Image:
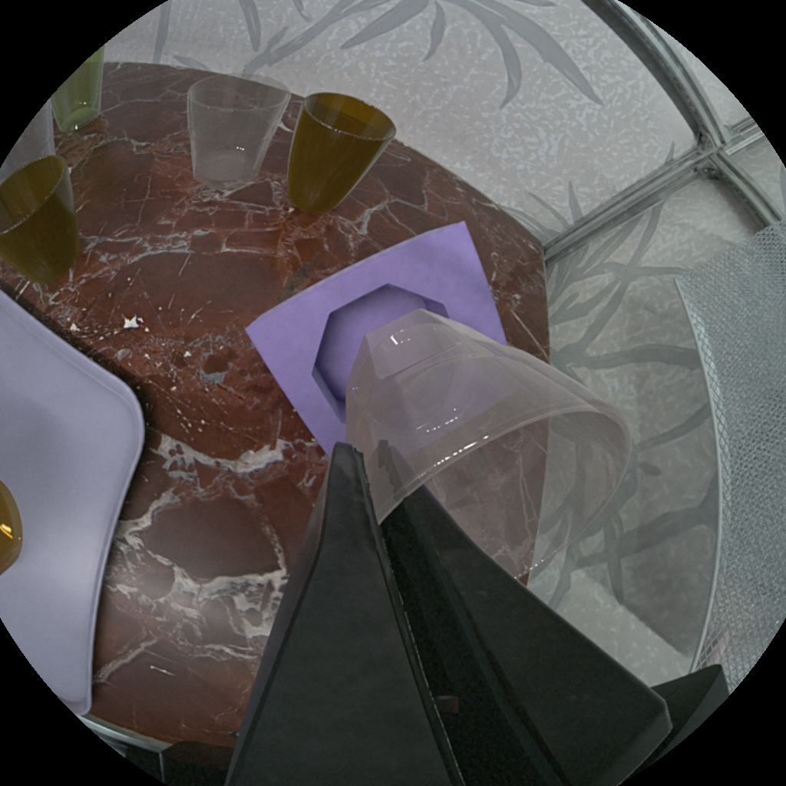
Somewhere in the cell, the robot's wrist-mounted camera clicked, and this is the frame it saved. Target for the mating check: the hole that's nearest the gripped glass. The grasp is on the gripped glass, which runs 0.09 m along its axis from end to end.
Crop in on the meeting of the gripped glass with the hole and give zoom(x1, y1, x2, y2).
zoom(200, 250, 670, 720)
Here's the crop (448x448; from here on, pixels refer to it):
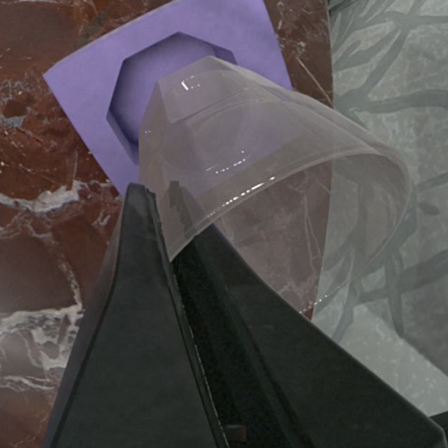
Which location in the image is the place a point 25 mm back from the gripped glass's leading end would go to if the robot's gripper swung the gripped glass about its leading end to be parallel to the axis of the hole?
(225, 138)
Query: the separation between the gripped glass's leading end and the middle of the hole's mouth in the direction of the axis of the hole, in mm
5.3
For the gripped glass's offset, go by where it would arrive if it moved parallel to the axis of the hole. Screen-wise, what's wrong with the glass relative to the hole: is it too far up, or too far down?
It's too far down on the screen.
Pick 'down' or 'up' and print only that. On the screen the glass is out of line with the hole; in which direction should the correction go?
up
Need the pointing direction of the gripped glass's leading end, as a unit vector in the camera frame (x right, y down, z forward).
[-0.23, -0.51, 0.83]
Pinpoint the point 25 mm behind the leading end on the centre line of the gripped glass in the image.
(222, 146)
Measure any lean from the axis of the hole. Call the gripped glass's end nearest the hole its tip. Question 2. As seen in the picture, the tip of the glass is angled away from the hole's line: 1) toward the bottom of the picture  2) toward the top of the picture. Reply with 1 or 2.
2
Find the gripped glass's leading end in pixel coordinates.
(205, 119)
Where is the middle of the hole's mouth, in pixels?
(182, 108)
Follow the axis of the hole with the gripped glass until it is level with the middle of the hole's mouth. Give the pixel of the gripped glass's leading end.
(202, 116)
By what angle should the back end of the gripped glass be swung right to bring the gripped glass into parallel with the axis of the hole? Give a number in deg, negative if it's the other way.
1.8
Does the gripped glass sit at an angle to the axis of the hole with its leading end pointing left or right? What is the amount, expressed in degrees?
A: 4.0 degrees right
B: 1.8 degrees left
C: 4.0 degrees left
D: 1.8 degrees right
D
